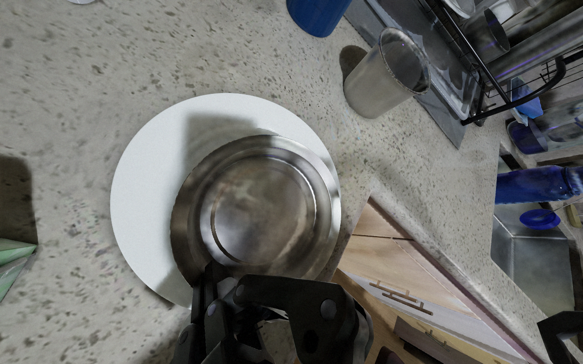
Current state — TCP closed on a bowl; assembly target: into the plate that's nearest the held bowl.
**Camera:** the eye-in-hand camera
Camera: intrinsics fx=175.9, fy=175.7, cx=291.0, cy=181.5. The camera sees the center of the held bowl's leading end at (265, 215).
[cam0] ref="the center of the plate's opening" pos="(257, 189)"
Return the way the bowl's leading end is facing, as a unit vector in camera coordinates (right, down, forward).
[-0.45, 0.00, 0.89]
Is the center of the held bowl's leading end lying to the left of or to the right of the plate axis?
Right
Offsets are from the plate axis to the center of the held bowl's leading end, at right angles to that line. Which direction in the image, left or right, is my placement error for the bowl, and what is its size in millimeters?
Right, 4.7 mm
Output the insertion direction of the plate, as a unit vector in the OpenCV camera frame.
[-0.40, 0.21, 0.89]
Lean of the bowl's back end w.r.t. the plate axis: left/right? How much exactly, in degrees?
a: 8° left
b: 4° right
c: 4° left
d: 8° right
b
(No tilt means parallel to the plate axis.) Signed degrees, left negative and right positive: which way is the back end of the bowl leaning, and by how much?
+4°
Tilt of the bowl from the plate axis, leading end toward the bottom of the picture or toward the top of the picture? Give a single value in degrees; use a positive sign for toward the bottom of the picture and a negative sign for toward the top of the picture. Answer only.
-11
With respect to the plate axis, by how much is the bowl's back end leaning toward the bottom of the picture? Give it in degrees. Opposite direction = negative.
11
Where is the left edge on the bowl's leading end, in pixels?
(195, 215)
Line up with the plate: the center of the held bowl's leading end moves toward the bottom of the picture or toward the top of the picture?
Up
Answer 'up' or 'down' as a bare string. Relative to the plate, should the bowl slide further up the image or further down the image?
up
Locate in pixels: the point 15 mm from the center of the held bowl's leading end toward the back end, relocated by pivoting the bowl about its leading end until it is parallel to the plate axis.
(270, 214)
